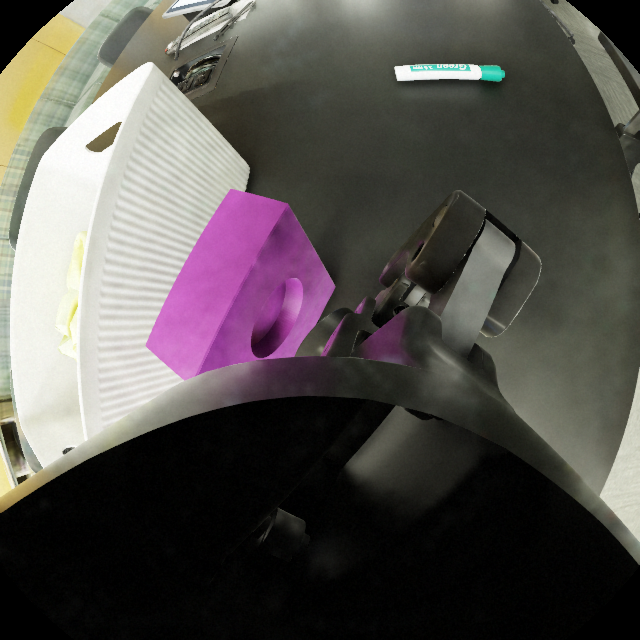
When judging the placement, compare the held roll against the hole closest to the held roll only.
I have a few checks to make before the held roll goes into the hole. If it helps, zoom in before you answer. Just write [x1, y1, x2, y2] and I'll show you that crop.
[180, 220, 370, 410]
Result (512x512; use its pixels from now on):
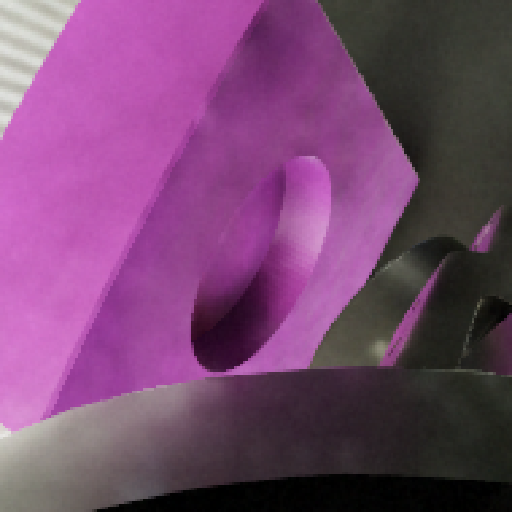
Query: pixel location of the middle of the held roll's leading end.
[385, 326]
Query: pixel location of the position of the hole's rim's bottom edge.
[213, 372]
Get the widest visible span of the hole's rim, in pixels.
237 px
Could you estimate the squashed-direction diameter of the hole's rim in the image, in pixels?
98 px
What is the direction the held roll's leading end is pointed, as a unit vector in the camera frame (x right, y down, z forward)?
[-0.70, -0.59, 0.41]
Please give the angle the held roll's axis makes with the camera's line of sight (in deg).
69 degrees
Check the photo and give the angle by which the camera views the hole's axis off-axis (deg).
66 degrees
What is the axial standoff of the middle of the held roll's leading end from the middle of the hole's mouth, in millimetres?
29.9 mm
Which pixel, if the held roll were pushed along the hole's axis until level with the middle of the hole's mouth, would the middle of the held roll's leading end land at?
[268, 265]
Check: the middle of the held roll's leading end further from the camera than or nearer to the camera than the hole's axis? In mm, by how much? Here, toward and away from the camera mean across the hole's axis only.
Further, 0.2 mm
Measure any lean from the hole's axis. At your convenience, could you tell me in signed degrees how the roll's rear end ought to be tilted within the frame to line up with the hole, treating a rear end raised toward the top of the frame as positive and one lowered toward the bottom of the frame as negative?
+13°
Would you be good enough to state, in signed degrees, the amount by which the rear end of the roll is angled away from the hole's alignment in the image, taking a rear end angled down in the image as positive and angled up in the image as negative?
+13°
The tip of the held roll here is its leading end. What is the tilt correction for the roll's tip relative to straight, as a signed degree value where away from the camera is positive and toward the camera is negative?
-7°
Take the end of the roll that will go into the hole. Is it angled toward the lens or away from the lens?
Away from the lens
